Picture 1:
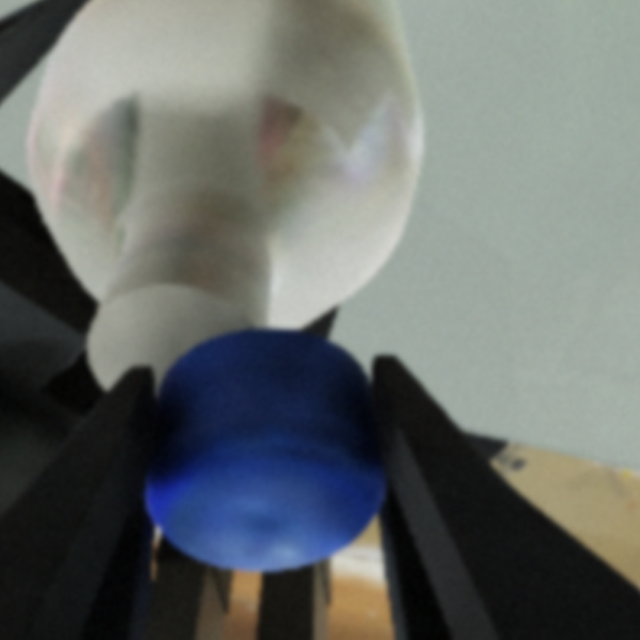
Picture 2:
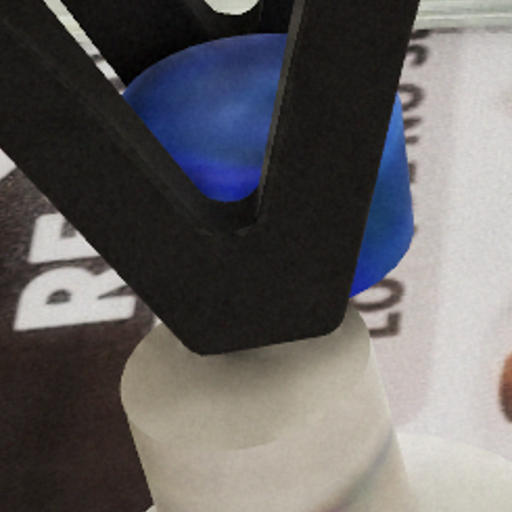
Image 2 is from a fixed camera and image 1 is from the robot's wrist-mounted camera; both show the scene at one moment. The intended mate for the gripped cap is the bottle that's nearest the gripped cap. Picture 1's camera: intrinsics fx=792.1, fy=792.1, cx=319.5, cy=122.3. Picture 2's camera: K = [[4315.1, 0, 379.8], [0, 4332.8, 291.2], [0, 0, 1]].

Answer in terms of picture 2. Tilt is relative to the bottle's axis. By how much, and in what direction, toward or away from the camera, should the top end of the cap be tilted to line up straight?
4° toward the camera
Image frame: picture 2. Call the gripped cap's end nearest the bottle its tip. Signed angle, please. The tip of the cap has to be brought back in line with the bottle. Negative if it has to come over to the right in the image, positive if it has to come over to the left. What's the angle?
-7°
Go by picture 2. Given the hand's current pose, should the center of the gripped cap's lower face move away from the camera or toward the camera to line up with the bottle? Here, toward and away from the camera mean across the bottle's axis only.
Toward
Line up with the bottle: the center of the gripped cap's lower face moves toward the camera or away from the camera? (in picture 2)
Toward
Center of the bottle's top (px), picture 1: (175,356)
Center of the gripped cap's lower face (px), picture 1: (265,403)
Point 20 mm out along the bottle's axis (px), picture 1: (143,480)
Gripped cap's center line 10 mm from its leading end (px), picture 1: (266,471)
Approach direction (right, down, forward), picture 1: [0.02, -0.43, 0.90]
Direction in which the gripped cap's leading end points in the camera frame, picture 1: [-0.07, -0.53, 0.85]
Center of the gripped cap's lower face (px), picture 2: (267,238)
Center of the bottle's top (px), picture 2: (245,365)
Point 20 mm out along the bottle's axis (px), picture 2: (196,199)
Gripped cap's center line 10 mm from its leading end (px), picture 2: (255,148)
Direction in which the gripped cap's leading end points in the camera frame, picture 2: [0.10, 0.83, 0.55]
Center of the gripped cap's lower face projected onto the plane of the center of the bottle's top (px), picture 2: (278,276)
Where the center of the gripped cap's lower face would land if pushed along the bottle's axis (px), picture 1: (268,377)
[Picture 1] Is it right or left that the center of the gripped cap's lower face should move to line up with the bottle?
Left
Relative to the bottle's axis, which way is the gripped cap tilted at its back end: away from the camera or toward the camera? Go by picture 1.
Away
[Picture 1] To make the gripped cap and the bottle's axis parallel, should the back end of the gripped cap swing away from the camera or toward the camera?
Toward
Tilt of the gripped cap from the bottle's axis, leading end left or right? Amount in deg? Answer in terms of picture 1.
6° left
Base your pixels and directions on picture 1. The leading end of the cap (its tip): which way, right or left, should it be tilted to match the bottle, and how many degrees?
Right, 6°
